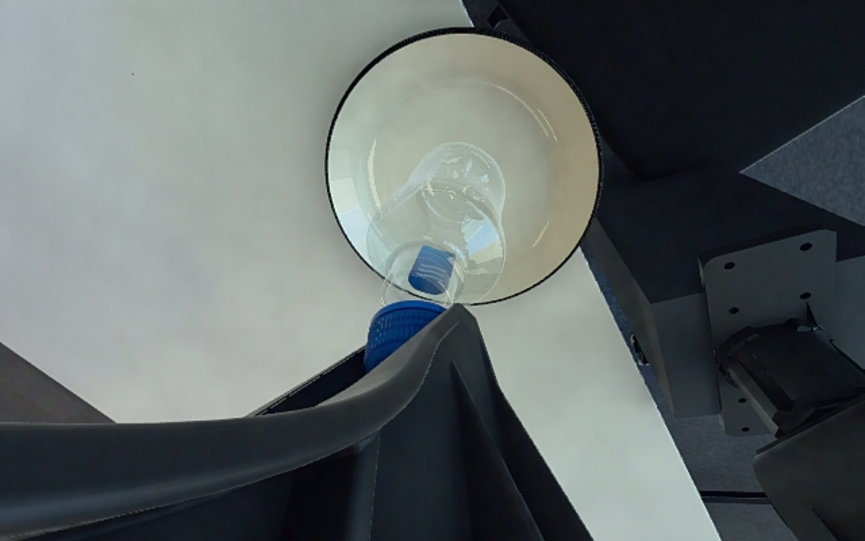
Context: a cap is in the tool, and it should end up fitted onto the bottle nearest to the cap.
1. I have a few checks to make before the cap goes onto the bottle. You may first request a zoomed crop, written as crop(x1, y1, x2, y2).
crop(330, 230, 510, 410)
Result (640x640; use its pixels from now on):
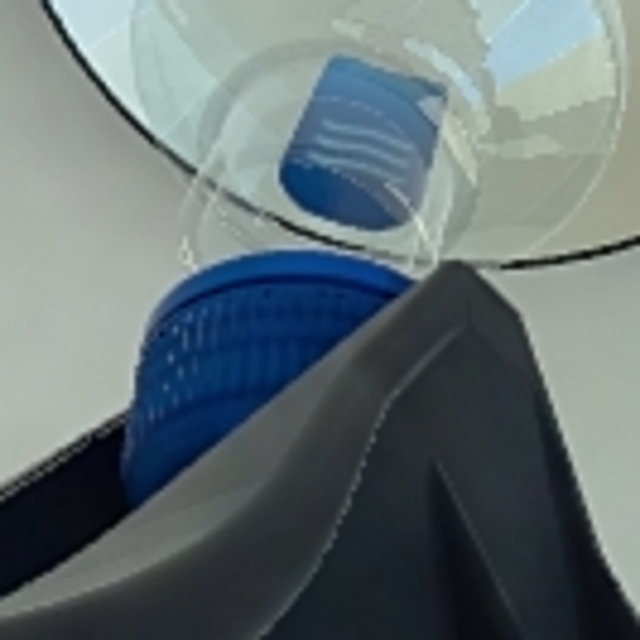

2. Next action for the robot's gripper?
Swing the cap's tail end 12° to the left and 8° toward the viewer, pivoting on its leading end. Shift the cap 3.7 mm to the left and 6.0 mm toward the viewer. Then guide it straight on.

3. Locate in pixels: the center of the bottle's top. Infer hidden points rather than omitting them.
(302, 257)

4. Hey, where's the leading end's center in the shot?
(305, 357)

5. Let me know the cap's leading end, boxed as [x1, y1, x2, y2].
[143, 248, 468, 447]

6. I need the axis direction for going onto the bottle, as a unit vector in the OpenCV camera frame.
[0.18, -0.51, 0.84]

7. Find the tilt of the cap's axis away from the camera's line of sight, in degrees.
53

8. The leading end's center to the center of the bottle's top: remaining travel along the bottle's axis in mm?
7.2 mm

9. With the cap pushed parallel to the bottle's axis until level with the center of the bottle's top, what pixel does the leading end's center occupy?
(321, 311)
